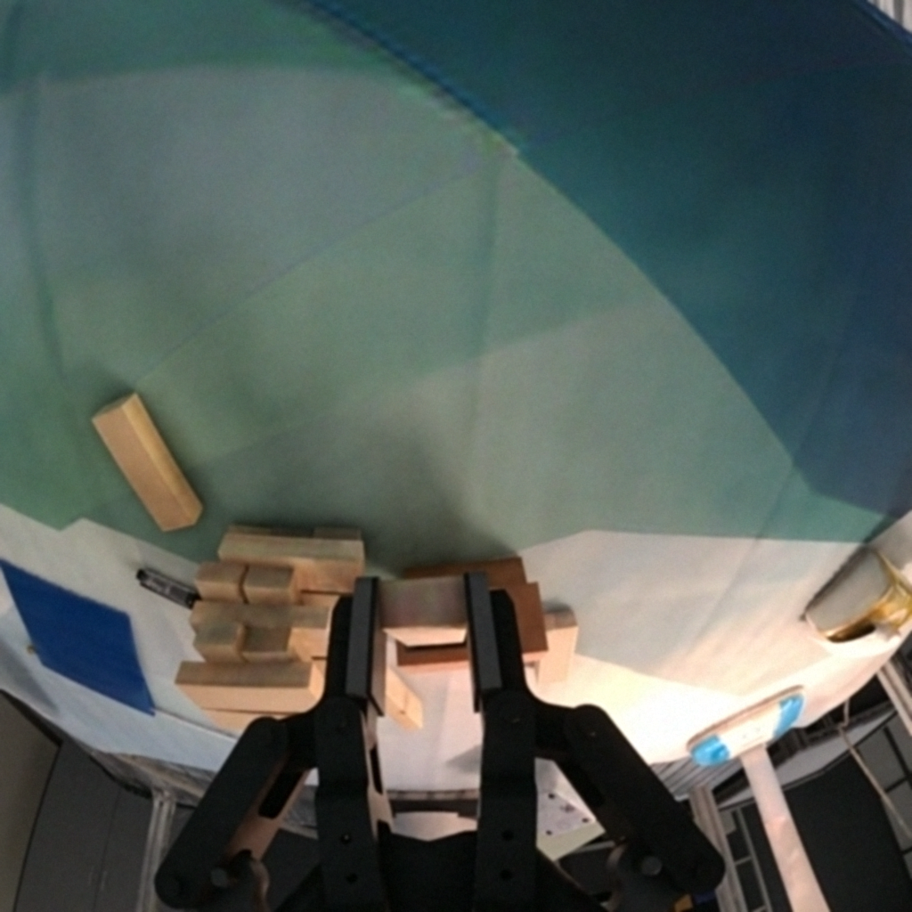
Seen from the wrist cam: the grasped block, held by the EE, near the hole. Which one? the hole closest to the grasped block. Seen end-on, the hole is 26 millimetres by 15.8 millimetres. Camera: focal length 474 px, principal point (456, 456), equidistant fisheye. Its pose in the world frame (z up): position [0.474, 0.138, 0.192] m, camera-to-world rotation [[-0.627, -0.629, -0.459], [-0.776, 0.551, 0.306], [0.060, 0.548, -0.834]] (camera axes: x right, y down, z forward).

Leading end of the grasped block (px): (433, 627)
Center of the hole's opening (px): (436, 630)
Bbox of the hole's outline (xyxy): [407, 611, 467, 649]
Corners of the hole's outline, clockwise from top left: (407, 616), (463, 611), (467, 644), (409, 649)
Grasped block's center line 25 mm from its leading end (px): (430, 621)
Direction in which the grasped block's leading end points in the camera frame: [0.00, 0.44, 0.90]
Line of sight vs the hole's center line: 12 deg
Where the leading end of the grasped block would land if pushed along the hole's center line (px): (435, 631)
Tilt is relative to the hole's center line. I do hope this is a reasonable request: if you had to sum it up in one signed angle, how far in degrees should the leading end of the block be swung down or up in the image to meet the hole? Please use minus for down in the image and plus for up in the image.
-5°
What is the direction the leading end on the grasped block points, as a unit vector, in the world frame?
[-0.69, 0.52, -0.51]
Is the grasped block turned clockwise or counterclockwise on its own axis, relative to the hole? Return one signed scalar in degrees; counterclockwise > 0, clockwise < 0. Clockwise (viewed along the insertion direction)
-1
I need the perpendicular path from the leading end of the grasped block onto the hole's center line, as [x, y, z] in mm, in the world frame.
[-0.3, -0.6, -0.2]
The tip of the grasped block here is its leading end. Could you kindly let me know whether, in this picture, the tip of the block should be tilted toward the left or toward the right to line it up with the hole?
The tip should be tilted toward the right.
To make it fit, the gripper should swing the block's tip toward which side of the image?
Right
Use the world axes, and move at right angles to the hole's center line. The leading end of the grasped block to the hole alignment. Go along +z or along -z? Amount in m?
0.0002 m -z
